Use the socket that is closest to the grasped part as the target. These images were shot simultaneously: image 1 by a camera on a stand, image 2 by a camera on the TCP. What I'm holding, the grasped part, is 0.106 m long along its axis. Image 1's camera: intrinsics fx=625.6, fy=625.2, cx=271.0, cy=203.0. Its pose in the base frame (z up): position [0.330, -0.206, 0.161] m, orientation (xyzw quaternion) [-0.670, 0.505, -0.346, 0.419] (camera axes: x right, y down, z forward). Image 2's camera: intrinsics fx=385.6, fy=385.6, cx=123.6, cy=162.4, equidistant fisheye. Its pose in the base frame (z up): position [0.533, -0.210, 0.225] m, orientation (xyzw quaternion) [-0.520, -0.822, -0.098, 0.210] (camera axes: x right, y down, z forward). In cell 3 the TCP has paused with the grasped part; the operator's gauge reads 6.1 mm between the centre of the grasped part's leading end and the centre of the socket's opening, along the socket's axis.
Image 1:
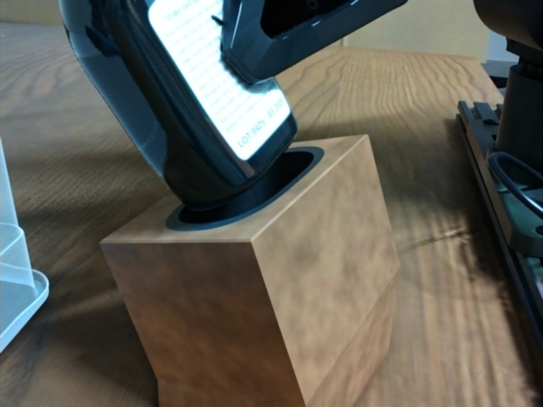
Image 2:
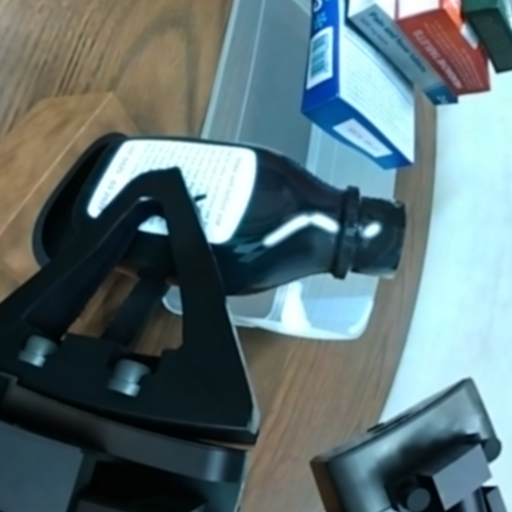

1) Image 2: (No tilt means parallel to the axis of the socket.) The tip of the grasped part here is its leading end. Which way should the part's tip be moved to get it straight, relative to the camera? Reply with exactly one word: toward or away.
away
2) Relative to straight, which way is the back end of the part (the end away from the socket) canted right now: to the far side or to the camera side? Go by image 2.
Far side
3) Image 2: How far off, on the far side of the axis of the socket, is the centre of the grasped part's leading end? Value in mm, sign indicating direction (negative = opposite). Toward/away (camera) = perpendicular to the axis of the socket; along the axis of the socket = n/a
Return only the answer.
-2.1
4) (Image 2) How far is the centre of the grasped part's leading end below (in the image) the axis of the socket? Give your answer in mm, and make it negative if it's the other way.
-5.1
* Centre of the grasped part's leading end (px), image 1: [248, 170]
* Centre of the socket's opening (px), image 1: [248, 184]
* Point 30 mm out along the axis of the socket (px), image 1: [221, 98]
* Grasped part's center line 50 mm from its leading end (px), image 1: [159, 33]
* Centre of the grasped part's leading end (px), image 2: [103, 194]
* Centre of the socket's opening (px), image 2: [95, 206]
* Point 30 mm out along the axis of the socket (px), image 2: [150, 219]
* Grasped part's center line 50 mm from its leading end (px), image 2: [229, 215]
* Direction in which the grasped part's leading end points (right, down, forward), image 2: [-0.85, -0.10, 0.51]
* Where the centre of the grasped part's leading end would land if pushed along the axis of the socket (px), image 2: [93, 192]
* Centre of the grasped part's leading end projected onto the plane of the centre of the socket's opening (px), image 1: [254, 187]
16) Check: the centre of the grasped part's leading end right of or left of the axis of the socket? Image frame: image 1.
Right
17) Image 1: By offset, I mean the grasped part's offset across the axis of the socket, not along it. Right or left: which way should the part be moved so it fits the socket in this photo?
left
